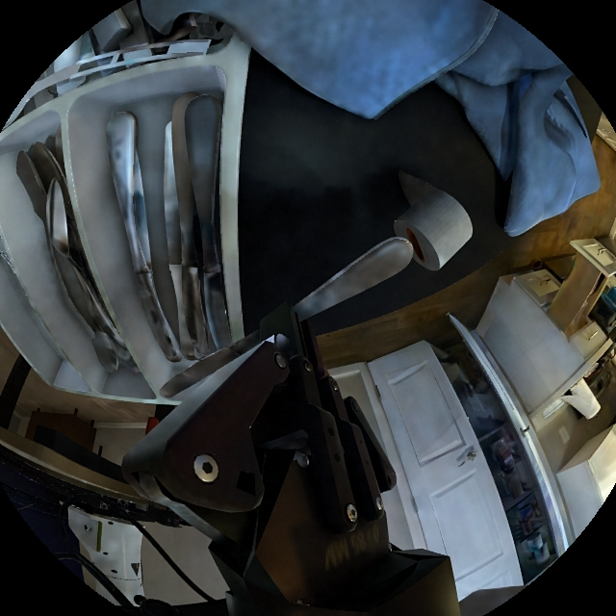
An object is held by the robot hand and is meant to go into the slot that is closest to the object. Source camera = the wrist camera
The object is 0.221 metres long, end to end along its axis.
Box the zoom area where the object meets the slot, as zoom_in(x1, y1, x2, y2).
zoom_in(280, 150, 470, 340)
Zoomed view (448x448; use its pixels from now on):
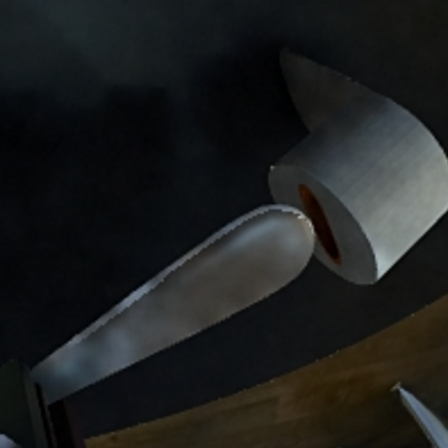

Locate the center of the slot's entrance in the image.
(321, 226)

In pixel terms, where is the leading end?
(311, 224)

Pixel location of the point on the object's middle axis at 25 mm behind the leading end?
(210, 284)

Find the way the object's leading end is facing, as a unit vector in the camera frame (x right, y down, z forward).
[0.81, -0.49, -0.32]

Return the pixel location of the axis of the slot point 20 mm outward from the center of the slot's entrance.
(263, 278)

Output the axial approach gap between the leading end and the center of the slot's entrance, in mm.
9

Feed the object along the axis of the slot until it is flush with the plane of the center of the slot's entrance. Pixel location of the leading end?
(338, 199)

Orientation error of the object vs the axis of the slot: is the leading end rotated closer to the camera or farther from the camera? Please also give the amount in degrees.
12° closer

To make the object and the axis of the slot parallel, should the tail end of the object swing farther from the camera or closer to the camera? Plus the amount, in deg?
12° closer

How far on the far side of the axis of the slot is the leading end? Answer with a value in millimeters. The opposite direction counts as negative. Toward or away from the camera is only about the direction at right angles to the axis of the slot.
-18

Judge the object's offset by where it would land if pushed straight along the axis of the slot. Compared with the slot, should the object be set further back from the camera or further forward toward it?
Further back
